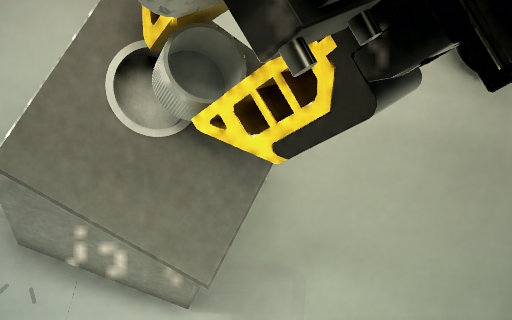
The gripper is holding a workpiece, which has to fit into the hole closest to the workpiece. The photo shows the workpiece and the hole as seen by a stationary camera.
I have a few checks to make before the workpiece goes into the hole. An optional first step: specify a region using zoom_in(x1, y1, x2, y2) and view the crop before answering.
zoom_in(30, 0, 280, 250)
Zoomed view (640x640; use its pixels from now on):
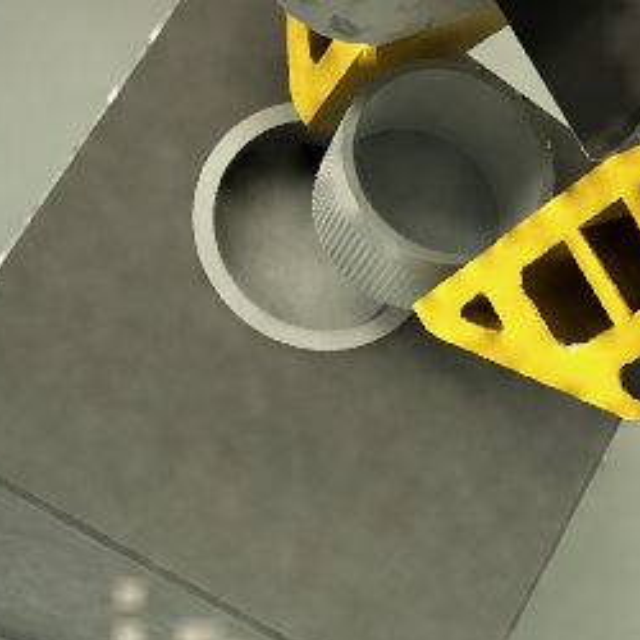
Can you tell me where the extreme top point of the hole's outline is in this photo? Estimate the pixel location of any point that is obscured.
(323, 120)
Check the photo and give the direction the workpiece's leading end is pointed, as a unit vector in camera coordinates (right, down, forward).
[-0.35, 0.24, 0.91]
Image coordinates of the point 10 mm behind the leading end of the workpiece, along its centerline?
(429, 189)
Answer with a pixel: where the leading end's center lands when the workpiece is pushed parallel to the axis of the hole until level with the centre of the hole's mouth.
(390, 231)
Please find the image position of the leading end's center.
(410, 216)
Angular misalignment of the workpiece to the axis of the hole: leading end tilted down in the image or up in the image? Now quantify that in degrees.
8° down
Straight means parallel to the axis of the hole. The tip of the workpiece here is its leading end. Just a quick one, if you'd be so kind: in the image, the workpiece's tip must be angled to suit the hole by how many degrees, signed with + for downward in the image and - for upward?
-8°
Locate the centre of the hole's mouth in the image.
(321, 225)
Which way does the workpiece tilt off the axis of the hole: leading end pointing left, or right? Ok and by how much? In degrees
3° right
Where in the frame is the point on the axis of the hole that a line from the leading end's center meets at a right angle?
(339, 210)
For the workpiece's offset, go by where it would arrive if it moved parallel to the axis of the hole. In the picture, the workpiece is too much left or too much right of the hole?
Too much right
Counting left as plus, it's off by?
-9.8 mm
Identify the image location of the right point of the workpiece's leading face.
(505, 224)
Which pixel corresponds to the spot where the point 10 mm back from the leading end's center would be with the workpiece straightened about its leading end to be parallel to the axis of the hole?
(434, 200)
